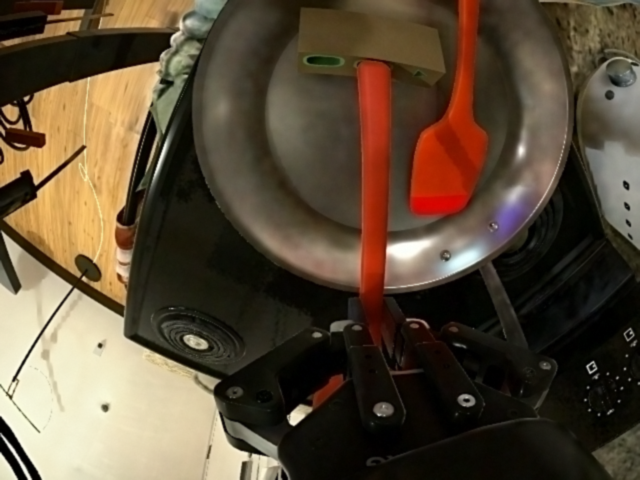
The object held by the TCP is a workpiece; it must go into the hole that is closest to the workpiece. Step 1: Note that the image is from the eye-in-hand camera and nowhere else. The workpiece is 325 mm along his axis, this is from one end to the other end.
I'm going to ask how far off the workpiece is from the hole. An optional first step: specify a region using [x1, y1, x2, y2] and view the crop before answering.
[320, 40, 460, 180]
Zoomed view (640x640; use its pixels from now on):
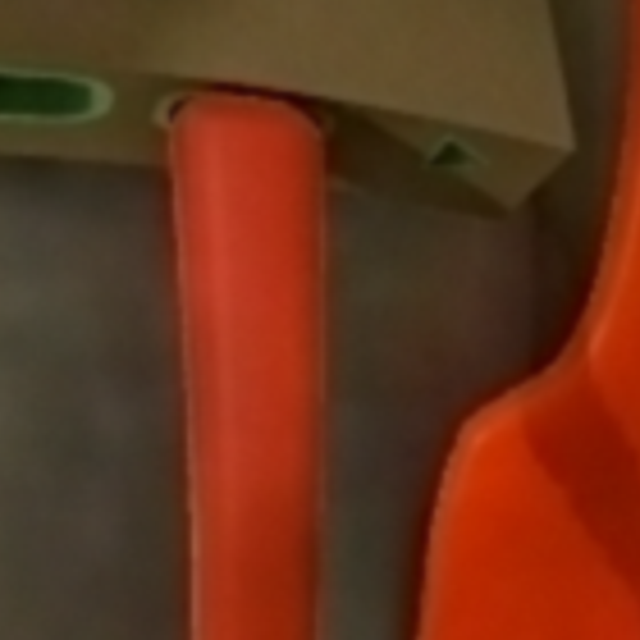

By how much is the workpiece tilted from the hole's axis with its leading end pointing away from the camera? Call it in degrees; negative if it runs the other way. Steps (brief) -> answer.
Leading end at (244, 103)
50 mm back along its center line: (254, 455)
If it were straight, that would be at (261, 443)
The difference has a component of 14.8 px further from the camera
At about 2.58 px/mm, that's 14.8 / 2.58 = 5.7 mm
Its tail end leans asin(5.7 / 50) = 7° that way, so its leading end points nearer to the camera
Final answer: -7

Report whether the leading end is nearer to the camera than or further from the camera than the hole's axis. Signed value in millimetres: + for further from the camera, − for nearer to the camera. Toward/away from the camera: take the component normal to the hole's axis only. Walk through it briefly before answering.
Leading end at (244, 103), hole at (245, 119)
Gap along the axis ≈ 2.3 mm
Pushed straight in, it lands at (243, 90)
Its miss has a component of 29.3 px nearer to the camera
Scale that way ≈ 3.91 px/mm
Offset = 29.3 / 3.91 = 7.5 mm
Final answer: -7.5

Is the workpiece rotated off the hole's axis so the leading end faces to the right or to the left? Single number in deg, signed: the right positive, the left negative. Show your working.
Leading end at (244, 103)
50 mm back along its center line: (254, 455)
If it were straight, that would be at (261, 443)
The difference has a component of 7.2 px to the left
At about 8.11 px/mm, that's 7.2 / 8.11 = 0.9 mm
Its tail end leans asin(0.9 / 50) = 1° that way, so its leading end points to the right
Final answer: 1

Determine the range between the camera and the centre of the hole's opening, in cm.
18.8 cm

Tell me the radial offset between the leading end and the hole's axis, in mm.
7.5
